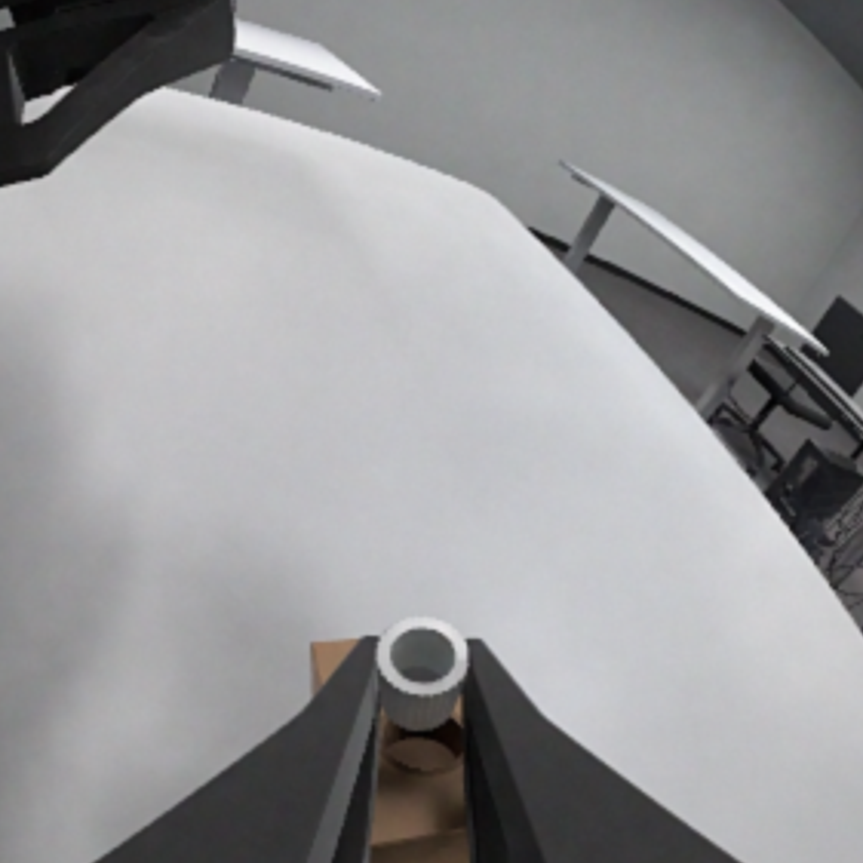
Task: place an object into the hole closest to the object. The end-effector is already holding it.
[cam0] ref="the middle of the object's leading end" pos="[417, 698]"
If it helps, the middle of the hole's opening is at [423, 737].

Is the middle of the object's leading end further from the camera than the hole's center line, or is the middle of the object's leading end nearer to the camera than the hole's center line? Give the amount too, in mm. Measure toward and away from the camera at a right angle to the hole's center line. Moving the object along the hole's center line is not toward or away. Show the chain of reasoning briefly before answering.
Leading end at [417, 698], hole at [423, 737]
Gap along the axis ≈ 10.4 mm
Pushed straight in, it lands at [413, 735]
Its miss has a component of 1.1 px further from the camera
Scale that way ≈ 3.71 px/mm
Offset = 1.1 / 3.71 = 0.3 mm
So: further, 0.3 mm
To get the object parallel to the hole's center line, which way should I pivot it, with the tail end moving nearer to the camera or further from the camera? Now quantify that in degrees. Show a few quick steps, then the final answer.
If it were straight, the object would be seen about 45° from end-on
It's seen about 28° from end-on
Its tail end leans 45 - 28 = 17° nearer to the camera, so its leading end points further from the camera
So: further, 17 degrees
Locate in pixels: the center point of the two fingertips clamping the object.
[421, 662]
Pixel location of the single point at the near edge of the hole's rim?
[419, 769]
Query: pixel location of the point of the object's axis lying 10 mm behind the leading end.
[420, 672]
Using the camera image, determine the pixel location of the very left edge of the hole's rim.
[382, 731]
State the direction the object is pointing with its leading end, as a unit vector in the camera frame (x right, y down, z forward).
[-0.07, 0.73, 0.68]
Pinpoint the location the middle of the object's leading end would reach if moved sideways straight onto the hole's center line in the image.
[429, 701]
